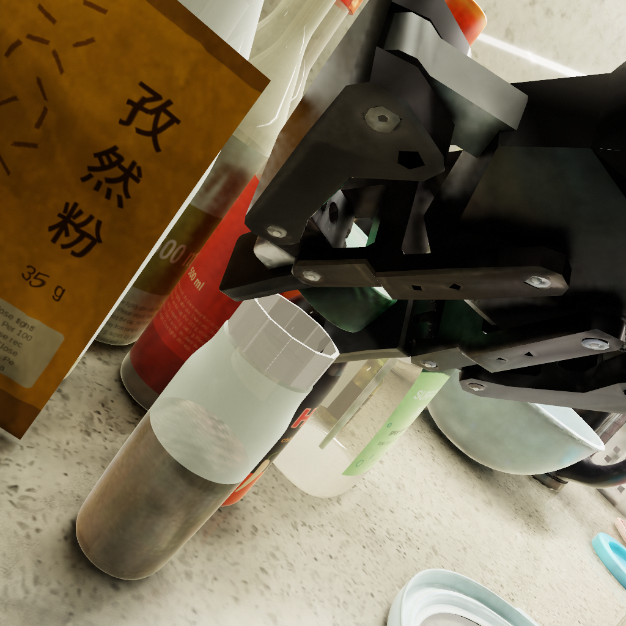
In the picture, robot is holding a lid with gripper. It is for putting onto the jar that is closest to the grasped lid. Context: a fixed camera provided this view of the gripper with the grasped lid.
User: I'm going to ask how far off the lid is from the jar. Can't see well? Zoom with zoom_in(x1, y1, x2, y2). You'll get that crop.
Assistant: zoom_in(150, 230, 390, 470)
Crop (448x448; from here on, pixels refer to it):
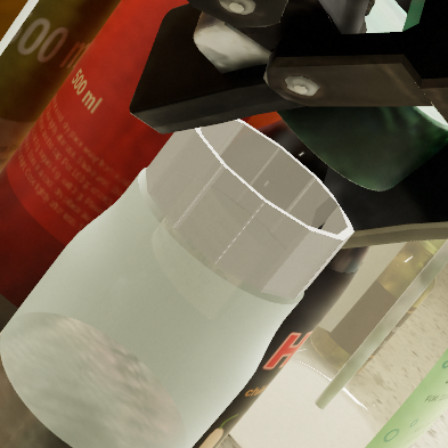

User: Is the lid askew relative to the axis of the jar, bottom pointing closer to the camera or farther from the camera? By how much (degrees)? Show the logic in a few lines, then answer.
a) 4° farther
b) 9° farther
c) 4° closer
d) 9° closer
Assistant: Bottom at [316, 95]
10 mm back along its center line: [358, 60]
If it were straight, that would be at [351, 51]
The difference has a component of 1.3 px closer to the camera
At about 0.81 px/mm, that's 1.3 / 0.81 = 1.6 mm
Its top leans asin(1.6 / 10) = 9° that way, so its bottom points farther from the camera
Answer: b

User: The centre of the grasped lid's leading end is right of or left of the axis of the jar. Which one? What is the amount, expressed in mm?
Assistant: 2.4 mm left

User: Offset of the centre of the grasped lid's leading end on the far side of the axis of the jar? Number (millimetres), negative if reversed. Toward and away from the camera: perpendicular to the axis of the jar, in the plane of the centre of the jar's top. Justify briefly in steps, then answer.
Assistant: Bottom at [316, 95], jar at [273, 171]
Gap along the axis ≈ 15.1 mm
Pushed straight on, it lands at [265, 160]
Its miss has a component of 3.1 px farther from the camera
Scale that way ≈ 1.46 px/mm
Offset = 3.1 / 1.46 = 2.1 mm
Answer: 2.1

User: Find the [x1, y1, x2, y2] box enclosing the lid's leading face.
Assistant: [232, 3, 395, 193]

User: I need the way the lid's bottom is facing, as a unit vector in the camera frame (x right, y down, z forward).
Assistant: [-0.71, 0.59, 0.38]

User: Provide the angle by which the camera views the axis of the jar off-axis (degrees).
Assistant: 75

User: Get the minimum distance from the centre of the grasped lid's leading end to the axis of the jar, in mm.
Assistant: 3.2
